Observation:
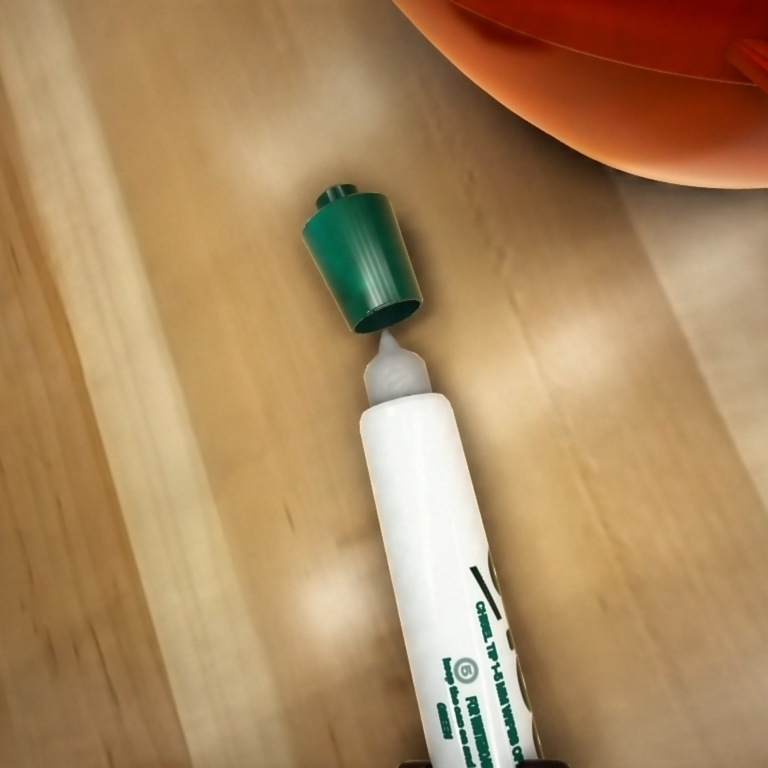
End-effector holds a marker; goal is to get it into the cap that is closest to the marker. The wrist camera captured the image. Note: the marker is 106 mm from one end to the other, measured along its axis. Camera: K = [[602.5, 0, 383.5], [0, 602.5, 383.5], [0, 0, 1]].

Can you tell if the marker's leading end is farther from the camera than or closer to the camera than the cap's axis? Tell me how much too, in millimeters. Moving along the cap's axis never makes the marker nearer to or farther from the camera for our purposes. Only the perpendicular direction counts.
2.2 mm closer
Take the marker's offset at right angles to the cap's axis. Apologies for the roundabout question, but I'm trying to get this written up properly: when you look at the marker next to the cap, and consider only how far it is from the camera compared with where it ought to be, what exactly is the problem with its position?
It's too close to the camera
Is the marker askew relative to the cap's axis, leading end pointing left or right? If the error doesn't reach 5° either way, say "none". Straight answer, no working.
right
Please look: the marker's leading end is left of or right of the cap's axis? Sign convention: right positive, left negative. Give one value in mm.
-1.5
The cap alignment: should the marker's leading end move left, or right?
right
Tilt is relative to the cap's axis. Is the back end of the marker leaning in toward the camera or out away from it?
toward
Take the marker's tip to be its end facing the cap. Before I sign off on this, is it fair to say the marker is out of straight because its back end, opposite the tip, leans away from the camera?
No
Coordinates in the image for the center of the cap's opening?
(387, 317)
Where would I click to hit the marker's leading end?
(385, 331)
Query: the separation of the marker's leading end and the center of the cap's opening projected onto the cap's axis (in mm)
3.0
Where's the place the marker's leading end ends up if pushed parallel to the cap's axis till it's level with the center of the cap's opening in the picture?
(379, 317)
